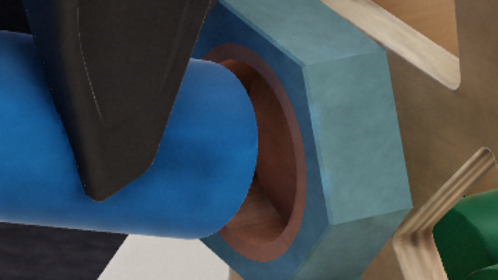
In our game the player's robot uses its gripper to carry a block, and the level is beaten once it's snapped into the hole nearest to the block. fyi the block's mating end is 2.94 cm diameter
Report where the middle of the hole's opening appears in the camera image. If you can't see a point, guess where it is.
(244,152)
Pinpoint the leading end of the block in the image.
(198,150)
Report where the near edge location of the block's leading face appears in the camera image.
(259,142)
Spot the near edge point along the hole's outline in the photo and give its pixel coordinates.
(293,143)
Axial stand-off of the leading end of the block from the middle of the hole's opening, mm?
8.7 mm
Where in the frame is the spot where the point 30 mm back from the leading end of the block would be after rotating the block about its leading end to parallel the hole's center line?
(37,182)
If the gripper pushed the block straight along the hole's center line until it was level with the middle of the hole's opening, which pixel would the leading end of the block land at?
(243,141)
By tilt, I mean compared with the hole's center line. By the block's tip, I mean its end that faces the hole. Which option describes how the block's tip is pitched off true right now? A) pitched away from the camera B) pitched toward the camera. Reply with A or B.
A
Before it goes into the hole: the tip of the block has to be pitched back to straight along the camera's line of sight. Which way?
Toward the lens
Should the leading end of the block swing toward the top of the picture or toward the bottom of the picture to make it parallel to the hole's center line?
up
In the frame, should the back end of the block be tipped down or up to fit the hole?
down
